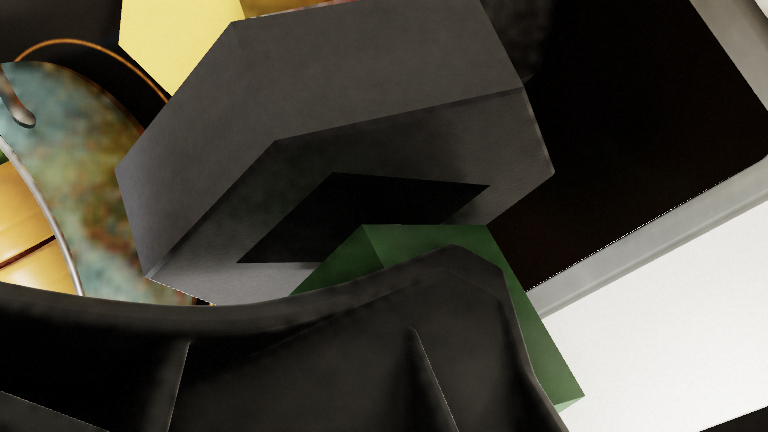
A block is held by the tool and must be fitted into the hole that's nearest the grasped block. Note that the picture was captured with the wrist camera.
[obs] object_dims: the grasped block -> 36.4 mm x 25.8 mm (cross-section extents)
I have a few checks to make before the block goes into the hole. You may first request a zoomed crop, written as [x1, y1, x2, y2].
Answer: [180, 0, 590, 410]
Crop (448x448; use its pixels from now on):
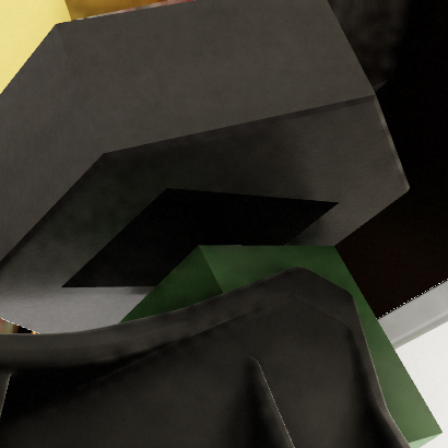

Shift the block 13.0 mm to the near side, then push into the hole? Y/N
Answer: No. Tilt the block's back end 5° left, pivoting on its leading end. Then make that move, and slide it straight in.

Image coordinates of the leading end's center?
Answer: (225, 287)

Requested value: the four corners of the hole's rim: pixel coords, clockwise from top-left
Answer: (60, 287), (166, 187), (339, 202), (233, 285)

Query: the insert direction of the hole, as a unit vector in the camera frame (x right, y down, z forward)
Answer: [-0.35, -0.86, 0.38]

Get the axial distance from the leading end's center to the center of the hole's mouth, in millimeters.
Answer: 3.9 mm

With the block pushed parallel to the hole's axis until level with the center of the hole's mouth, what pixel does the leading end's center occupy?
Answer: (217, 268)
